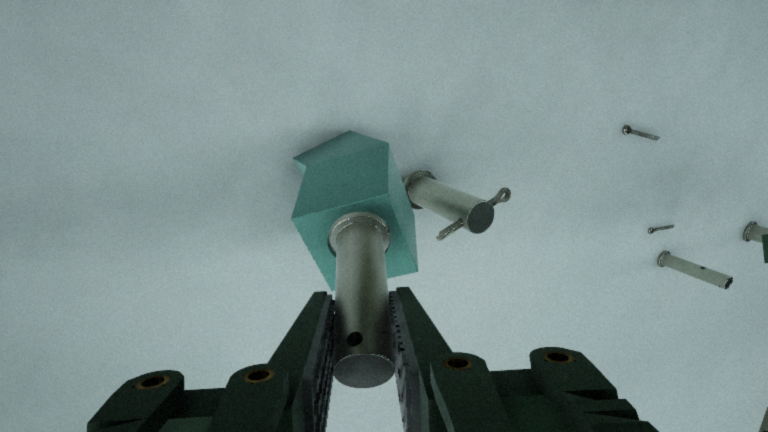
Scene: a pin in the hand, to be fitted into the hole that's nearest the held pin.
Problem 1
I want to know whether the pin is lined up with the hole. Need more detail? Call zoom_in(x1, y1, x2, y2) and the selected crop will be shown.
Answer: zoom_in(220, 82, 570, 432)
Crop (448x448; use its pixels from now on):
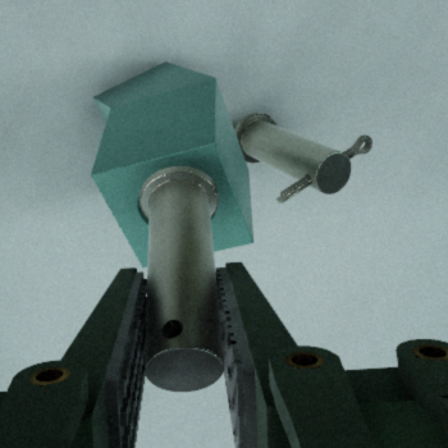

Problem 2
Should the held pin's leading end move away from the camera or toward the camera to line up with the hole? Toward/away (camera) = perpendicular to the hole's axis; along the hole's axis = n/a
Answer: Away

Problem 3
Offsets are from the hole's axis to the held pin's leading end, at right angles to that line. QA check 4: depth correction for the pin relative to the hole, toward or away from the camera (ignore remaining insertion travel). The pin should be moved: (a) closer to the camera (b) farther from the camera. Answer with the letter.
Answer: b

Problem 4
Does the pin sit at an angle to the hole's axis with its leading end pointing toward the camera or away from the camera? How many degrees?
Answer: Toward, 1°

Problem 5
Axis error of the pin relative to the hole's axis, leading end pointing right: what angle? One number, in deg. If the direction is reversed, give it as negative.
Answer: -4

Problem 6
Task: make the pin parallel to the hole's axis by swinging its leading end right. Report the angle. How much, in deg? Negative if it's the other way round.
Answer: +4
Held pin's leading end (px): (179, 196)
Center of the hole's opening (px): (176, 206)
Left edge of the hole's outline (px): (137, 203)
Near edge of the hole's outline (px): (179, 175)
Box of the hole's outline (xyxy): [137, 175, 216, 235]
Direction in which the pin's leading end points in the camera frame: [-0.06, -0.61, 0.79]
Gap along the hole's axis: 9.5 mm
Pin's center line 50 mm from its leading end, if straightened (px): (168, 316)
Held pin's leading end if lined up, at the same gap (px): (175, 224)
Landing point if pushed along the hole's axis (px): (180, 178)
